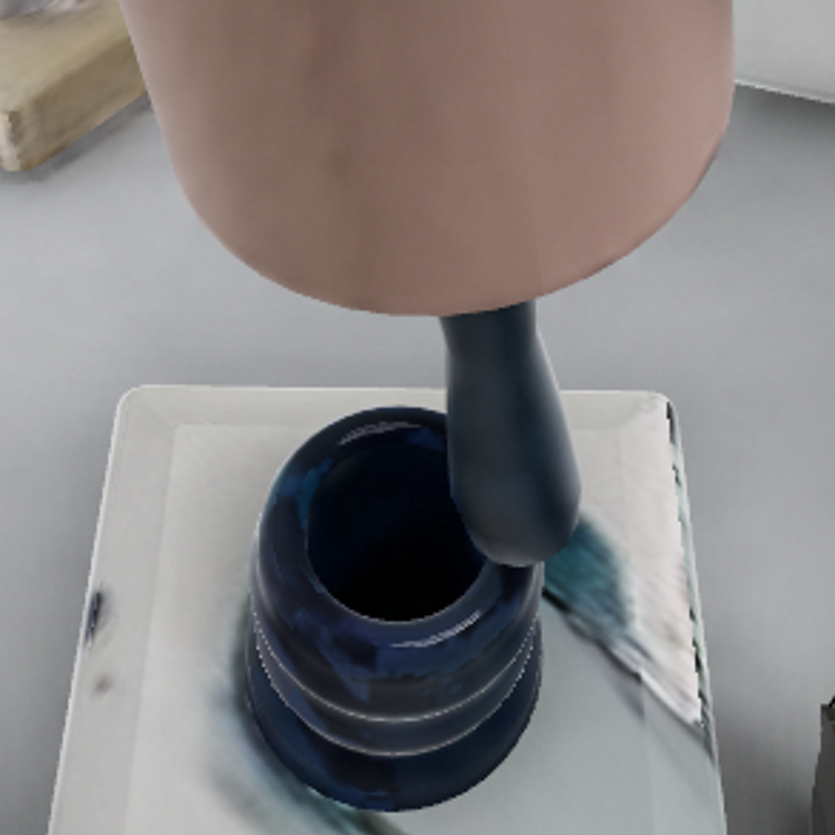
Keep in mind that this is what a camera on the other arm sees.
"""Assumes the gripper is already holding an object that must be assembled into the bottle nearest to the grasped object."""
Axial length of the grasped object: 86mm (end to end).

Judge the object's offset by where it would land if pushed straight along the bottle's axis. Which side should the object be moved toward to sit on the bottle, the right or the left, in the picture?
left
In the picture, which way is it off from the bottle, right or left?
right
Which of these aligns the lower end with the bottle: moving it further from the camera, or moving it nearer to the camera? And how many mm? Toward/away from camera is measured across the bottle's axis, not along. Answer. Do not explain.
2.0 mm further
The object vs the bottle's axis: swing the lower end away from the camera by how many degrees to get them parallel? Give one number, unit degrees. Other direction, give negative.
0
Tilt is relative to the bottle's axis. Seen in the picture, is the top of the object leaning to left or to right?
left
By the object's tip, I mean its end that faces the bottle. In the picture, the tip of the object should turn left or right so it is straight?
left
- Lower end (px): (523,524)
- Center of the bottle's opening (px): (398,520)
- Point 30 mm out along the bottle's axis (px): (414,13)
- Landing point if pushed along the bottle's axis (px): (515,580)
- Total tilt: 9°
